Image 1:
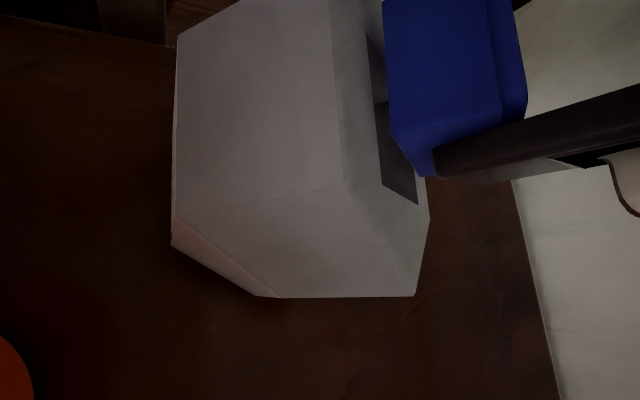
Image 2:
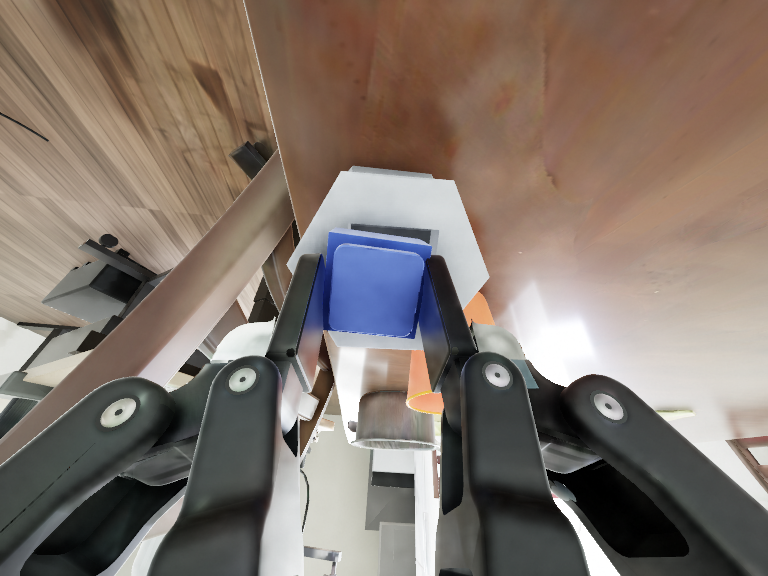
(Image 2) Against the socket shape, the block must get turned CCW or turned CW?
CCW

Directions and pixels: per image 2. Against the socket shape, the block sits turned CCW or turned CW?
CW

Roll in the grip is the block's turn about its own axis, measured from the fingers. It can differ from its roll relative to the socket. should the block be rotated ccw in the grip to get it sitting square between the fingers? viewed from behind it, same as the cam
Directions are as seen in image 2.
yes

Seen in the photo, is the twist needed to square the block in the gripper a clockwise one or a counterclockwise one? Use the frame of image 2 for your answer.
It's a counterclockwise twist.

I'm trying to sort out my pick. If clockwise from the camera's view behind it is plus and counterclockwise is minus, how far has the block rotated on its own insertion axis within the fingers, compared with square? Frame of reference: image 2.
6°

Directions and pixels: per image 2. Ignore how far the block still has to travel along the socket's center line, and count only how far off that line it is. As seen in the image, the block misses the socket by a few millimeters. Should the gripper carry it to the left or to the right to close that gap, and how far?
To the right, 6.8 mm

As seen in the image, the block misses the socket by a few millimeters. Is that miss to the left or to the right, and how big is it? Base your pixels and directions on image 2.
To the left, 6.8 mm

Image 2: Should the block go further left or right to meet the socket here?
right

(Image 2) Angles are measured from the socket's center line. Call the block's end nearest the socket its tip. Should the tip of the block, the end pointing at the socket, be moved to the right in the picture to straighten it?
Yes

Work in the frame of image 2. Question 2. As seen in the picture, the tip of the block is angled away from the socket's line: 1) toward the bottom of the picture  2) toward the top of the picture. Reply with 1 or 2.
1

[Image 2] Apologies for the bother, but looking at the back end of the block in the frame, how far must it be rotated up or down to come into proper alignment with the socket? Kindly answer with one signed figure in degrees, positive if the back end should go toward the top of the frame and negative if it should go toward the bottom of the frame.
-2°
